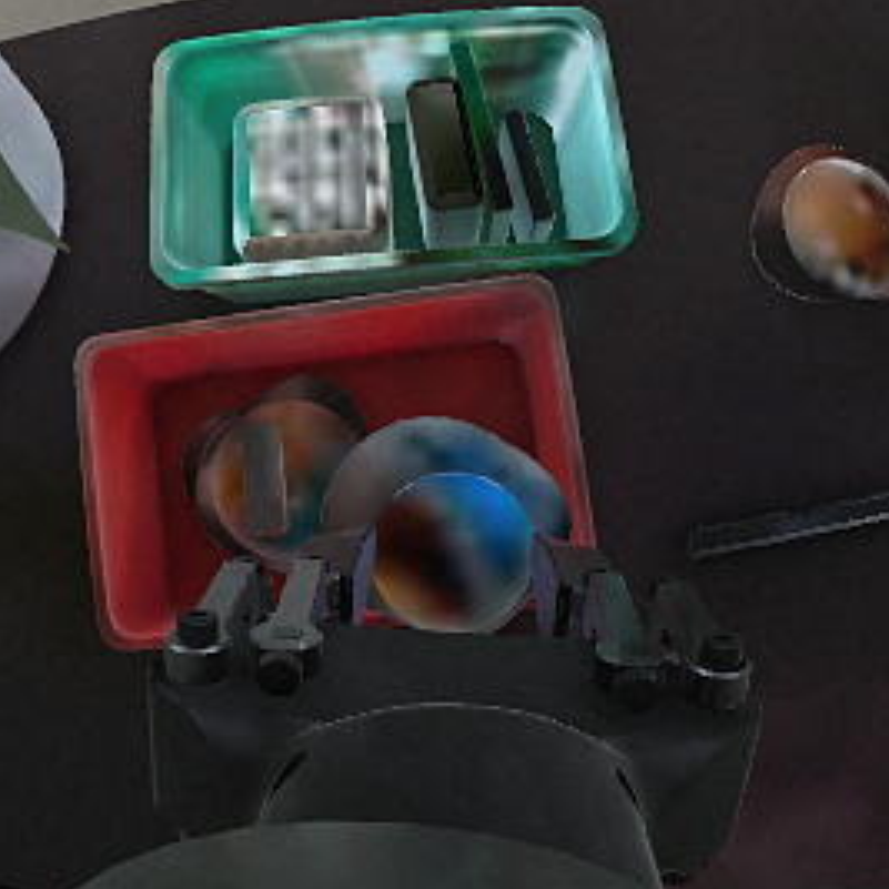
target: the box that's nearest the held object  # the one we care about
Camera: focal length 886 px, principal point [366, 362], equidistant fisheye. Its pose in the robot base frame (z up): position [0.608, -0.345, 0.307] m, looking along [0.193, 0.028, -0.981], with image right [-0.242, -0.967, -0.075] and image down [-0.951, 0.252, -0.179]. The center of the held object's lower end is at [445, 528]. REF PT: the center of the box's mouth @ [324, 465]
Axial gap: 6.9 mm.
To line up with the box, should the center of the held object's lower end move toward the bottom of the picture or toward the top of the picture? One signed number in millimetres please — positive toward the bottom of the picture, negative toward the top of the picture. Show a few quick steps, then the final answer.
Leading end at [445, 528], box at [324, 465]
Gap along the axis ≈ 6.9 mm
Pushed straight in, it lands at [445, 527]
Its miss has a component of 62.8 px toward the bottom of the picture
Scale that way ≈ 3.54 px/mm
Offset = 62.8 / 3.54 = 17.7 mm
Answer: -17.7
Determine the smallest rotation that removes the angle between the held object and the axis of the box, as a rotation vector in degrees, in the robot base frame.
[3, 7, 0]
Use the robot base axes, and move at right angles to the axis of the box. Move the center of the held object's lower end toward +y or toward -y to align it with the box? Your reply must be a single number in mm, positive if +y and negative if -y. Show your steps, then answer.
Move to the right ≈ -34.2 mm, along [-0.24, -0.97, 0.00]
Move toward the bottom of the picture ≈ -17.8 mm, along [-0.97, 0.24, 0.00]
y: -34.2 × -0.97 + -17.8 × 0.24 = 28.9 mm
Answer: 28.9
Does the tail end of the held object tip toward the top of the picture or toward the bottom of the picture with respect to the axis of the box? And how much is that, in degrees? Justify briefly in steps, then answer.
Leading end at [445, 528]
10 mm back along its center line: [445, 533]
If it were straight, that would be at [446, 528]
The difference has a component of 5.0 px toward the bottom of the picture
At about 3.81 px/mm, that's 5.0 / 3.81 = 1.3 mm
Its tail end leans asin(1.3 / 10) = 7° that way, so its leading end points toward the top of the picture
Answer: 7° down
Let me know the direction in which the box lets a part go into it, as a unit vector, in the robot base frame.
[0.00, 0.00, -1.00]
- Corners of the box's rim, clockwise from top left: [83, 347], [544, 283], [589, 587], [109, 639]
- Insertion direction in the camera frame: [0.08, 0.18, 0.98]
